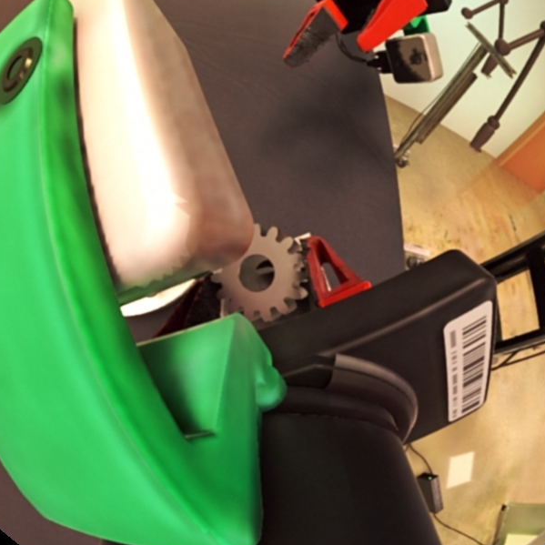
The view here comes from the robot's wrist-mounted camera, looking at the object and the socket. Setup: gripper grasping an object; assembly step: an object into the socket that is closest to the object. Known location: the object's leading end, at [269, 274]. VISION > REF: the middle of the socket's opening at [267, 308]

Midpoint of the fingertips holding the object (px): [263, 267]
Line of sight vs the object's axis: 13°
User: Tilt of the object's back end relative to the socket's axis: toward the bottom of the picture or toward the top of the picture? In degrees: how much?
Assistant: 6° down
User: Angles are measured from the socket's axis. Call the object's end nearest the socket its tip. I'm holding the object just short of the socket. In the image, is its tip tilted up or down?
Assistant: Up
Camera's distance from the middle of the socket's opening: 15.6 cm
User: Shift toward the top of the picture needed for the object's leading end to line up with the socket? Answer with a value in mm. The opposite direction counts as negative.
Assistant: -16.9
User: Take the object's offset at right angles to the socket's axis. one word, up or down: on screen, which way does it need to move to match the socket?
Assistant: down
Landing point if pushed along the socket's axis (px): [273, 276]
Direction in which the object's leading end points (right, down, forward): [0.18, 0.26, 0.95]
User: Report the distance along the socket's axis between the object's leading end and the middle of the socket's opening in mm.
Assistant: Hard to tell from nearly end-on: probably 2 to 18 mm. A side view would help.
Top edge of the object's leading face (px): [269, 232]
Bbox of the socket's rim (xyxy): [228, 267, 310, 350]
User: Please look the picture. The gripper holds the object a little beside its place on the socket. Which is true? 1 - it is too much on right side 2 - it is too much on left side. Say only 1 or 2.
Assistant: 1
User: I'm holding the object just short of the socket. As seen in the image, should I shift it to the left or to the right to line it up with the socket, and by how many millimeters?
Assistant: To the left, 2.6 mm
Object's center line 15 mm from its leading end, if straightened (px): [261, 270]
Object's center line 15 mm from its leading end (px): [262, 273]
